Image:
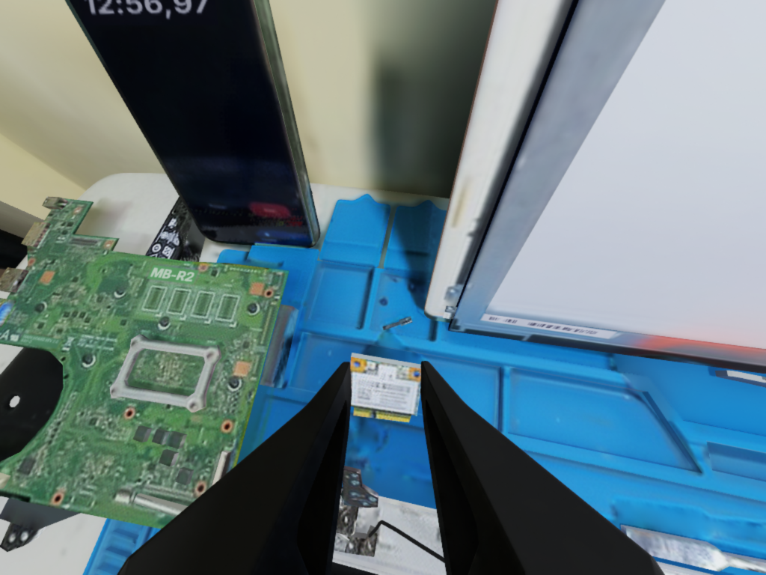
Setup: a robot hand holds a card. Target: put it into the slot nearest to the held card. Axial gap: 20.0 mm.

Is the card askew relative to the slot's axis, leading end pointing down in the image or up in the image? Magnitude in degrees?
Hard to tell from this view: probably between 53° up and 18° up. I'd look again from closer, or from another side.
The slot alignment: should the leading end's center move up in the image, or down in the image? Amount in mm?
4.0 mm up
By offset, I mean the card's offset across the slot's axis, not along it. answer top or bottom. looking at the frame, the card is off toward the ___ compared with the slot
bottom
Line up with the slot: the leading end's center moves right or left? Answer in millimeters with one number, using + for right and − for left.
2.4
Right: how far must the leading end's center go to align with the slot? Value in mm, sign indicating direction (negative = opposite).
2.4
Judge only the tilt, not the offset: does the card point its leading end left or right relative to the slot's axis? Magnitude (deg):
Hard to tell from this view: somewhere between 18° left and 18° right. I'd look again from closer, or from another side.
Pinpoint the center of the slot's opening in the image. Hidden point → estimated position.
(391, 377)
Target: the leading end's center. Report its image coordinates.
(384, 386)
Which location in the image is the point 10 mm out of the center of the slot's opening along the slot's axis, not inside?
(390, 376)
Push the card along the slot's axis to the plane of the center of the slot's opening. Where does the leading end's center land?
(387, 385)
